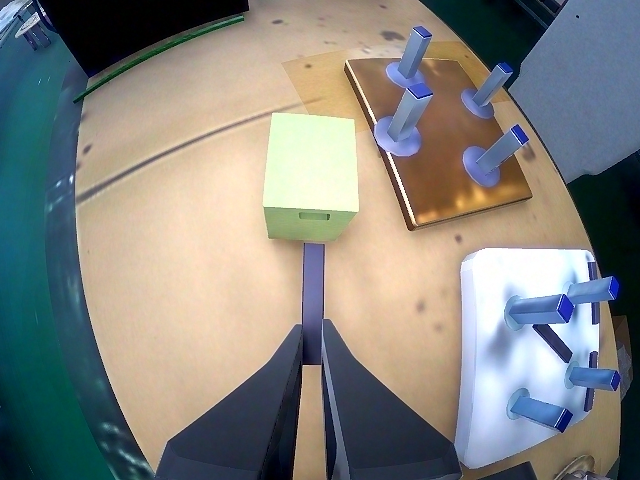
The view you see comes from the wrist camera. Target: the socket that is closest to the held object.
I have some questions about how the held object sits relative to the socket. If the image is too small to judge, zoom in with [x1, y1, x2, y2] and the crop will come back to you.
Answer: [210, 150, 370, 310]
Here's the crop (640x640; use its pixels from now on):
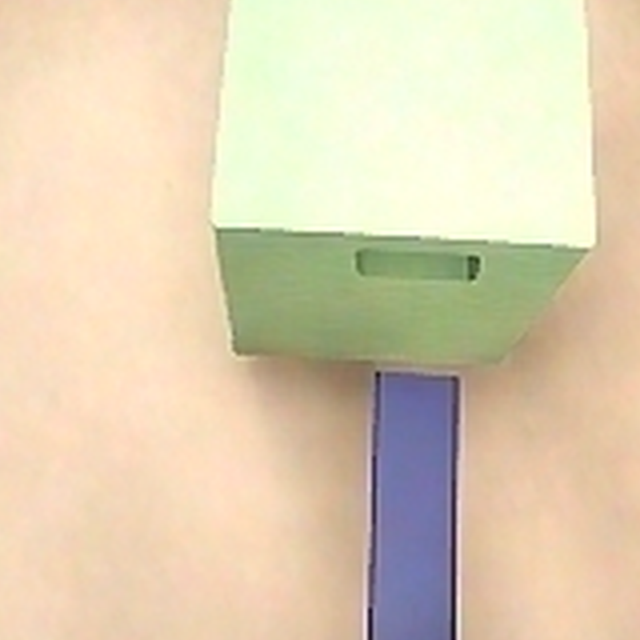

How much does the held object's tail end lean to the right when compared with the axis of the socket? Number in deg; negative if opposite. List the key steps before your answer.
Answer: Leading end at (418, 373)
20 mm back along its center line: (413, 556)
If it were straight, that would be at (415, 557)
The difference has a component of 1.8 px to the left
At about 9.47 px/mm, that's 1.8 / 9.47 = 0.2 mm
Its tail end leans asin(0.2 / 20) = 1° that way, so its leading end points to the right
Answer: -1

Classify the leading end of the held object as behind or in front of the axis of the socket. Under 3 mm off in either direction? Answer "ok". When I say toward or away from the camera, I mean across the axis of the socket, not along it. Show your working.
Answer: Leading end at (418, 373), socket at (417, 266)
Gap along the axis ≈ 10.4 mm
Pushed straight in, it lands at (419, 281)
Its miss has a component of 15.8 px away from the viewer
Scale that way ≈ 2.92 px/mm
Offset = 15.8 / 2.92 = 5.4 mm
Answer: behind

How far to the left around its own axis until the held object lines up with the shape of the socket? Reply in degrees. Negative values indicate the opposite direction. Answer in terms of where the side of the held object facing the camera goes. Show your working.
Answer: Across its leading end, its midline runs from (374, 370) to (461, 375)
Matched to the socket, that would run from (374, 370) to (461, 375)
So it's rolled about 0°
Answer: 0
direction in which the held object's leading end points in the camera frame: [0.02, -0.97, 0.25]
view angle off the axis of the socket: 71°
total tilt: 1°
